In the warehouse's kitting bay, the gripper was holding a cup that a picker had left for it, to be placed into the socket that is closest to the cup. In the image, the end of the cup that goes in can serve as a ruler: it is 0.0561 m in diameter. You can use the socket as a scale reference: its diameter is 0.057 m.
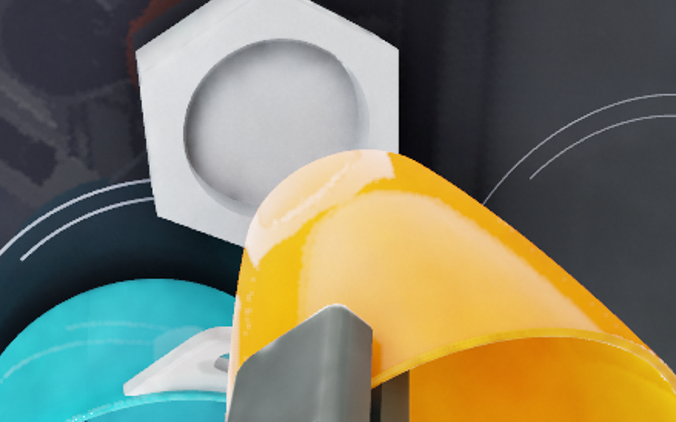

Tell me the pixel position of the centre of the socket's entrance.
(279, 132)
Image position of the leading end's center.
(350, 242)
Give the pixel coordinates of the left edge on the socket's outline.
(183, 141)
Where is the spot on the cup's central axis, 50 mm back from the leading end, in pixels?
(418, 393)
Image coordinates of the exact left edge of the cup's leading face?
(243, 254)
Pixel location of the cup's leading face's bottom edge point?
(347, 325)
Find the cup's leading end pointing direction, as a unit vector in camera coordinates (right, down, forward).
[-0.27, -0.50, 0.83]
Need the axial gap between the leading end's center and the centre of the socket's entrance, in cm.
6.5 cm
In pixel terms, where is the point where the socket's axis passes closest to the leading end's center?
(337, 216)
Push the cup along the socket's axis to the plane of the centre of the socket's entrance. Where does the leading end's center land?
(290, 153)
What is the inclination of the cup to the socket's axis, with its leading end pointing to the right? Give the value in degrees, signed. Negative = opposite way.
1
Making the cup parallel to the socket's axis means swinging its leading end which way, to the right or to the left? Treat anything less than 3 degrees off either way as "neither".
neither
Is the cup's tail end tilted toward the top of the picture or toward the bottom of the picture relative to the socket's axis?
Down
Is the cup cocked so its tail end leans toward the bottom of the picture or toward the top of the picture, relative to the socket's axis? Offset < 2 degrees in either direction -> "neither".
Down
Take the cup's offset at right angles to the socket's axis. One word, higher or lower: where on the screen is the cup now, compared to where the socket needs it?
lower
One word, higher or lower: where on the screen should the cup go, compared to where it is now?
higher
